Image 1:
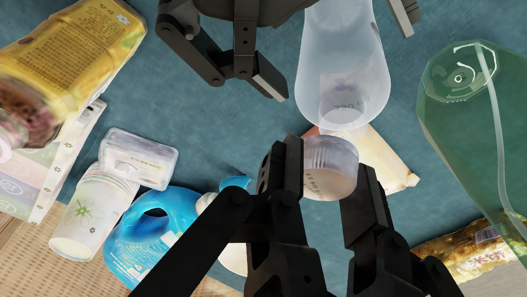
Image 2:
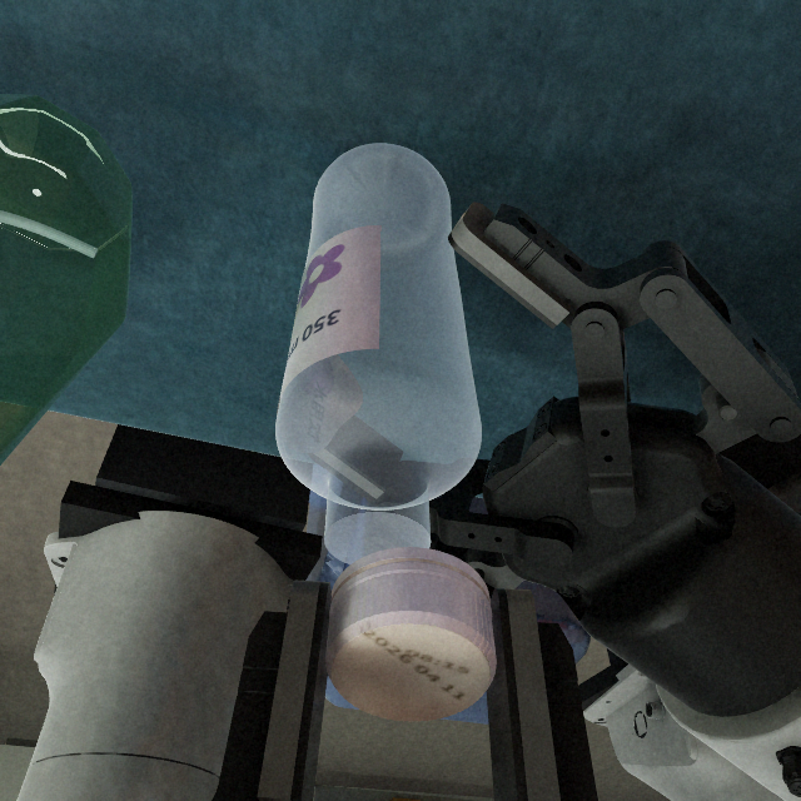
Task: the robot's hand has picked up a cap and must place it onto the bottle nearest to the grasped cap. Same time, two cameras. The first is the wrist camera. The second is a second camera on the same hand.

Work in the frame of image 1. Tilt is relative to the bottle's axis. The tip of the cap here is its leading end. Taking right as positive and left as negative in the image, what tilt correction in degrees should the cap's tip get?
-5.9°
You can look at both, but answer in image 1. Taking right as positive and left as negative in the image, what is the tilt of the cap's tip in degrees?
5.9°
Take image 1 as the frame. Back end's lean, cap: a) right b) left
b
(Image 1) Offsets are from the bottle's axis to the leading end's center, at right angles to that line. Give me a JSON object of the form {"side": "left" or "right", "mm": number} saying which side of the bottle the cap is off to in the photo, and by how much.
{"side": "left", "mm": 10}
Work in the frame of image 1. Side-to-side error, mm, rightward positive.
-10 mm
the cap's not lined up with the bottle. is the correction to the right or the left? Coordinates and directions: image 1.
to the right
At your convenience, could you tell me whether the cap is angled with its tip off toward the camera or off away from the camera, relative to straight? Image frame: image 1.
Toward
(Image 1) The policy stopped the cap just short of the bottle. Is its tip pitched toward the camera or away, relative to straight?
Its tip is pitched toward the camera.
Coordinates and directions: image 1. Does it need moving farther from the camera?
No.
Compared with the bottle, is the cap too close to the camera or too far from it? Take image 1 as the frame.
Too far
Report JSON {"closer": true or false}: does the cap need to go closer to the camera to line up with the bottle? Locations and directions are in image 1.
{"closer": true}
